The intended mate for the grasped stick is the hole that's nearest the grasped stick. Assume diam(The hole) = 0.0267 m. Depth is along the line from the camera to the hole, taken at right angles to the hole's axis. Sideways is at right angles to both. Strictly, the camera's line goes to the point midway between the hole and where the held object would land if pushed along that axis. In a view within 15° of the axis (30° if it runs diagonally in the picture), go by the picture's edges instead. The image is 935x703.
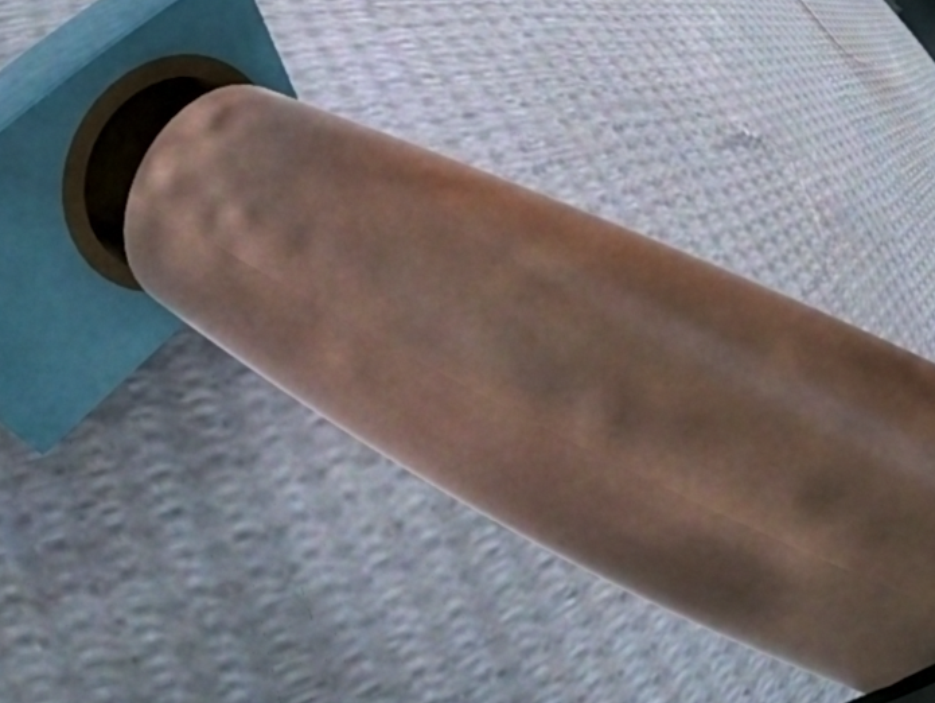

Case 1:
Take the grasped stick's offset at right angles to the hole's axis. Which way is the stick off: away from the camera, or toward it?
toward
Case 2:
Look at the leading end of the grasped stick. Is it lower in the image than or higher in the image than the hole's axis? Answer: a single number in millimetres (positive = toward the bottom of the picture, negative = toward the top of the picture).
-0.3
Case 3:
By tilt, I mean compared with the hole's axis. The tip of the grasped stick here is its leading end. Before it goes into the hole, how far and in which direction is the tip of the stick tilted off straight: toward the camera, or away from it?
12° toward the camera
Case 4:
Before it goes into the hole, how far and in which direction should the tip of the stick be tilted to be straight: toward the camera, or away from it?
12° away from the camera
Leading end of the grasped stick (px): (217, 197)
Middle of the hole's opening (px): (179, 178)
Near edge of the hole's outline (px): (100, 131)
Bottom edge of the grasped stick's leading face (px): (161, 301)
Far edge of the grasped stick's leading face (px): (274, 231)
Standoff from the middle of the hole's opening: 13.6 mm
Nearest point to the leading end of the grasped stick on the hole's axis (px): (236, 212)
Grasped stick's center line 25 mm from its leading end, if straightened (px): (379, 290)
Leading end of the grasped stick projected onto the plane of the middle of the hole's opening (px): (160, 164)
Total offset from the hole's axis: 3.5 mm
